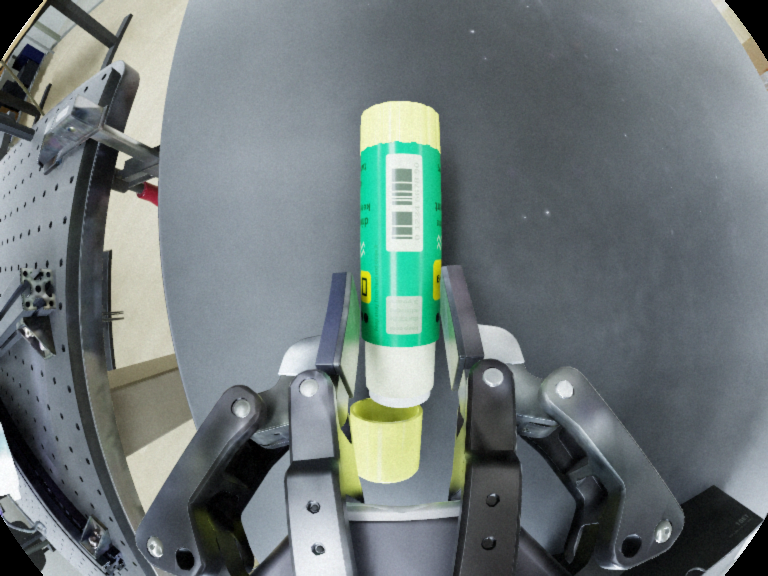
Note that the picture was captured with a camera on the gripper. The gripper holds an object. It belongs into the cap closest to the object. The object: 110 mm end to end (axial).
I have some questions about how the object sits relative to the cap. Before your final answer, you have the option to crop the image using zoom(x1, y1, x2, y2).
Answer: zoom(230, 110, 610, 490)
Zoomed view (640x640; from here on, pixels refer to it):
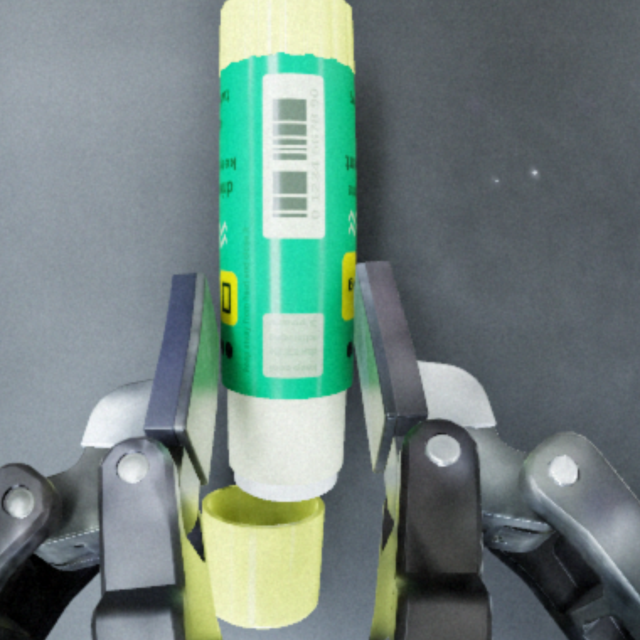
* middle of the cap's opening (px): (263, 503)
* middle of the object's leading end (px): (285, 478)
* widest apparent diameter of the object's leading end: 102 px
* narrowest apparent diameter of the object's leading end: 46 px
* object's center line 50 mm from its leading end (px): (287, 269)
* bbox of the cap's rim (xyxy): [207, 484, 317, 525]
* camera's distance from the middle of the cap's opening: 13.3 cm
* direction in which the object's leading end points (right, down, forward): [0.00, 0.99, 0.12]
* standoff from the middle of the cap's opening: 8.0 mm
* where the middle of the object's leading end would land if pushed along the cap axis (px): (284, 508)
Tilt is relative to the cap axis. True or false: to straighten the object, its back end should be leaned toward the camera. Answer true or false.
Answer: false
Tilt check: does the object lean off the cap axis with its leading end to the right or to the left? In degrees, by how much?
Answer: right, 1°
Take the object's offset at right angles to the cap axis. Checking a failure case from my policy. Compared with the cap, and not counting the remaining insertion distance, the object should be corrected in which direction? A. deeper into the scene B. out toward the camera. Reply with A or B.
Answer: A
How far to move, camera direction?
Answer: 3.1 mm away from the camera.
